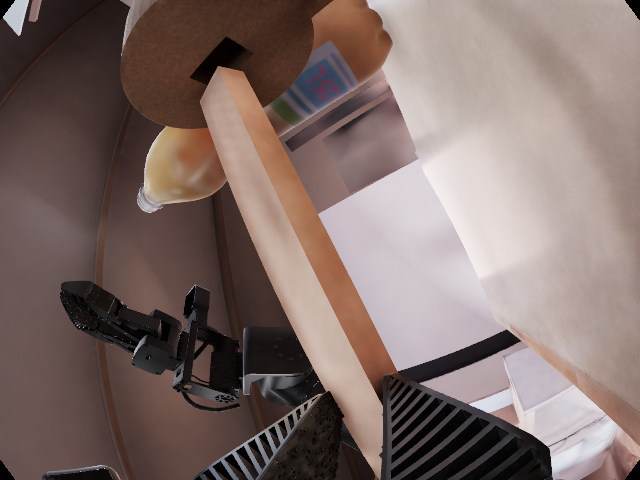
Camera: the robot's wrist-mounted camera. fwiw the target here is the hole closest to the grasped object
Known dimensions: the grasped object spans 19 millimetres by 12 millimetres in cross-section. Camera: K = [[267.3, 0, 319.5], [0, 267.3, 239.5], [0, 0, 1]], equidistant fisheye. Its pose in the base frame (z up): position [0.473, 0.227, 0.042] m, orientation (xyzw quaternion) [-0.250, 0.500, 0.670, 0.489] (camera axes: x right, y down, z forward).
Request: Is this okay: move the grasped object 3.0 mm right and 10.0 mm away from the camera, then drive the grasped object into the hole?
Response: No. That move goes the wrong way. Swing the grasped object's back end 3° left and 2° away from the camera, pivoting on its leading end. Roll it 14° clockwise, as seen from its back end. Shift the grasped object 3.0 mm right and 10.0 mm toward the camera. Then slide it straight in.
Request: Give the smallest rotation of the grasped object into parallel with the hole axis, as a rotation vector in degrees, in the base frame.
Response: [0, 3, 0]
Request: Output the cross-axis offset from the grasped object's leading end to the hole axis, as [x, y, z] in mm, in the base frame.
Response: [0.0, -7.2, -7.6]
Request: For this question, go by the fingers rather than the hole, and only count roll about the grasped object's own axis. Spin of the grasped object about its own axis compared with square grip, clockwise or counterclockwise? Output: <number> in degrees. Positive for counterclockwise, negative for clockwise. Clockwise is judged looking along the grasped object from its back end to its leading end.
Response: 20
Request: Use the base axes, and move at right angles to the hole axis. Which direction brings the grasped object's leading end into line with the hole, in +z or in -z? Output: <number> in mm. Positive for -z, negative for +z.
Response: 7.6
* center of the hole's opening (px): [221, 64]
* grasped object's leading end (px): [220, 86]
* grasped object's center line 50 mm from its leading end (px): [260, 178]
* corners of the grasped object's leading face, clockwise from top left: [218, 66], [243, 71], [223, 104], [199, 101]
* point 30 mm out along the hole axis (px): [239, 114]
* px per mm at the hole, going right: 2.5
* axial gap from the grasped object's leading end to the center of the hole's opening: 1.9 mm
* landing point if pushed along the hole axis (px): [219, 83]
